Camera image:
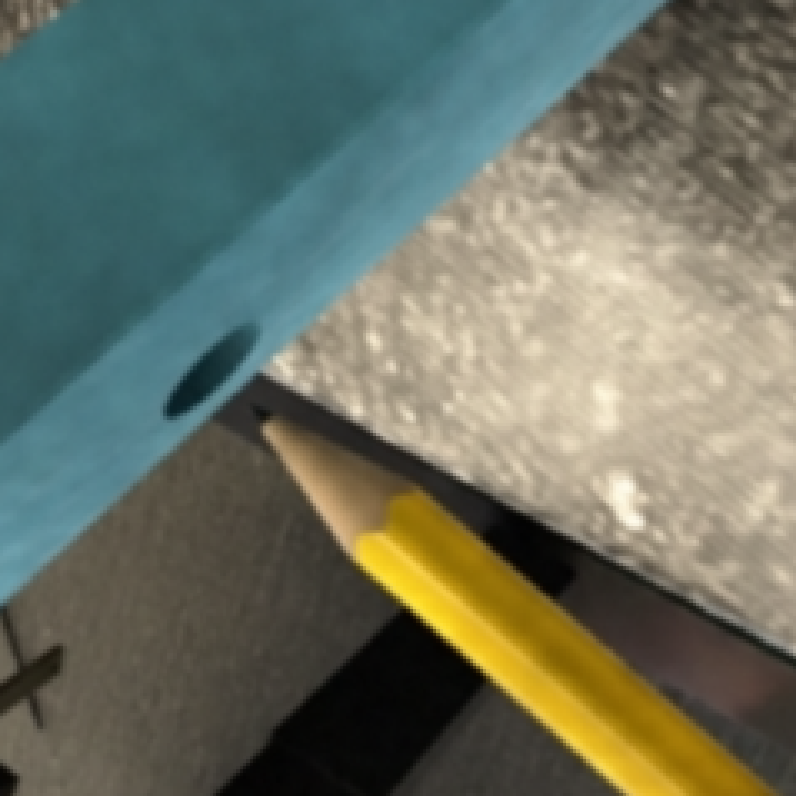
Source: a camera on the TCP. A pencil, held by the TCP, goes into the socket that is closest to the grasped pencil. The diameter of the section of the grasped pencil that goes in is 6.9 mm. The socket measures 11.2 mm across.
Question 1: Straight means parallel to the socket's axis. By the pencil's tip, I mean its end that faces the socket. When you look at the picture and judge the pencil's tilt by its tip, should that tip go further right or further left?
The tip should go further right.
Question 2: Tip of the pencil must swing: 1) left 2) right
2
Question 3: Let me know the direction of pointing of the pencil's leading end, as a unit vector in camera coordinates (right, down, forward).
[-0.76, -0.65, 0.08]
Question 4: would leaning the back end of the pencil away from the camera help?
no
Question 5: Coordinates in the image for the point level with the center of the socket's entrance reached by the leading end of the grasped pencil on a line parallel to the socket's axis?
[207, 363]
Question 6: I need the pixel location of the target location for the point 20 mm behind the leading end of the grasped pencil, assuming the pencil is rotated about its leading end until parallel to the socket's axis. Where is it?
[426, 583]
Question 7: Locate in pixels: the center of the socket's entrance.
[213, 370]
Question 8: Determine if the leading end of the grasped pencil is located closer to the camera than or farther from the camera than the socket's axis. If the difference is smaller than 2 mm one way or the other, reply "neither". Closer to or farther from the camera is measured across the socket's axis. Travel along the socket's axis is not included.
closer
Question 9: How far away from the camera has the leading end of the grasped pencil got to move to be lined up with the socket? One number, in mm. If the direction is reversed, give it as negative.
2.8
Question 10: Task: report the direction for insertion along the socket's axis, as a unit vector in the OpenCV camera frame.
[-0.70, -0.69, 0.20]
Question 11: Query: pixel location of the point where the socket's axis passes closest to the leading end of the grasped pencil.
[252, 409]
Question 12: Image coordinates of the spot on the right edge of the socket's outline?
[261, 323]
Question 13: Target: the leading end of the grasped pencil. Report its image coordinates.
[247, 403]
